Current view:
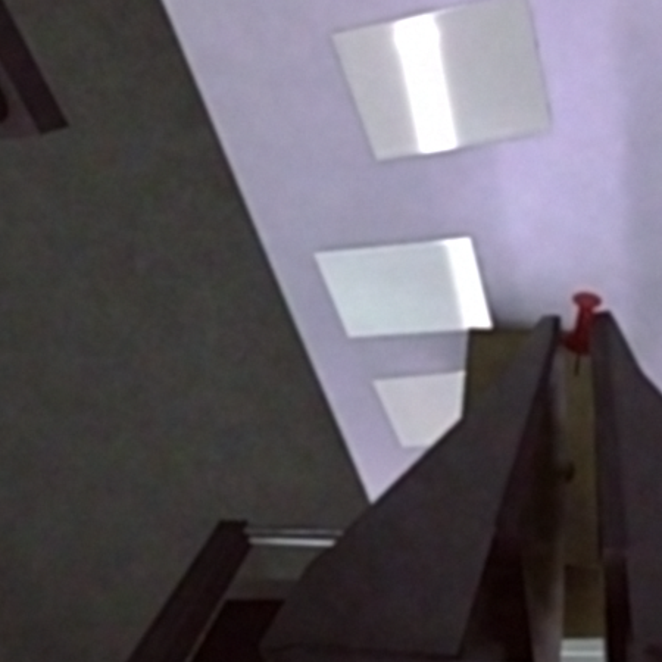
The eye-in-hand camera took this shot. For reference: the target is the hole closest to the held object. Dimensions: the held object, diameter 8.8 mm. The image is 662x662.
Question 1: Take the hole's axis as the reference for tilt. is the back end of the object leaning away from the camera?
yes

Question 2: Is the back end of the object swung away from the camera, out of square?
Yes

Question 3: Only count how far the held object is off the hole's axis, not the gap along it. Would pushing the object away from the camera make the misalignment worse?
No

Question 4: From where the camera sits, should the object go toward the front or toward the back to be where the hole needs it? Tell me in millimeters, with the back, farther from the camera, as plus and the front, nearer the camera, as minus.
+1.6 mm

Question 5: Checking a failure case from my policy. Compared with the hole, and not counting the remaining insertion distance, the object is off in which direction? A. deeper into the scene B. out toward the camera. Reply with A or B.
B

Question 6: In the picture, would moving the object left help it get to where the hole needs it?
Yes
